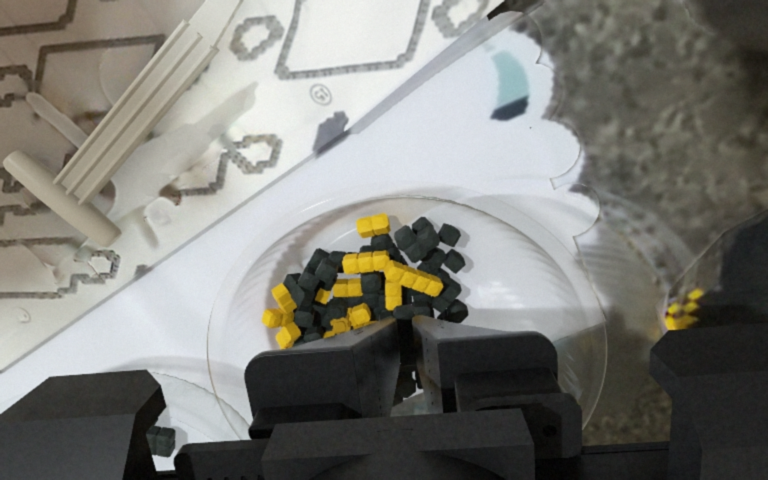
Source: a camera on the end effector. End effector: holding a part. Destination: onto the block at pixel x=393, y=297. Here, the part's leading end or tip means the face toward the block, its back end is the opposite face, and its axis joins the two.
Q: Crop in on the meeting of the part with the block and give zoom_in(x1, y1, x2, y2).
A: zoom_in(350, 270, 460, 380)
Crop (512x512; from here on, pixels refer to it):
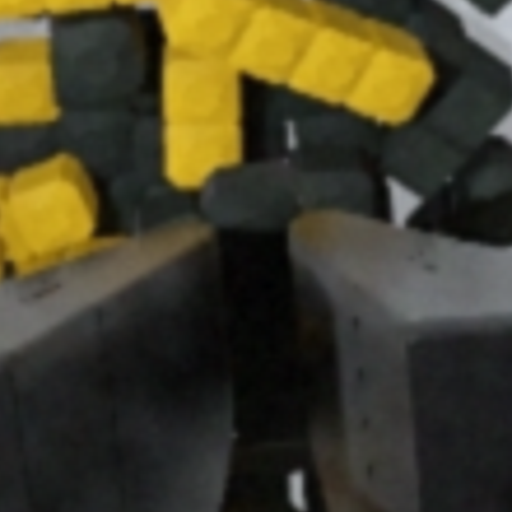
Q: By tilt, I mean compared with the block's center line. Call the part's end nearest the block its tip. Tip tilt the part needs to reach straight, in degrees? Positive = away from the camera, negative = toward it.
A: -10°
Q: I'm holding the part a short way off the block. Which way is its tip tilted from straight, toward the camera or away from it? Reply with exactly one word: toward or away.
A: away
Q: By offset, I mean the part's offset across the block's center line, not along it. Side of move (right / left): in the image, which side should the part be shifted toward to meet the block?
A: Left
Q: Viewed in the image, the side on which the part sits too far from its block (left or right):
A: Right
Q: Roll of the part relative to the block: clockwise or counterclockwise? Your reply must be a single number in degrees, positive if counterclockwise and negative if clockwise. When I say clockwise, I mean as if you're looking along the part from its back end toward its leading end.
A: 6
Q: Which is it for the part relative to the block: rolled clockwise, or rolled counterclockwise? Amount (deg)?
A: Counterclockwise, 6°
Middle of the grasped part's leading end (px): (264, 286)
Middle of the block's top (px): (202, 128)
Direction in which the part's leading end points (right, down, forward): [0.05, -0.21, 0.98]
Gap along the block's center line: 29.1 mm
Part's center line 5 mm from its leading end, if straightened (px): (265, 319)
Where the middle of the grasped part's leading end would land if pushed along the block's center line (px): (261, 125)
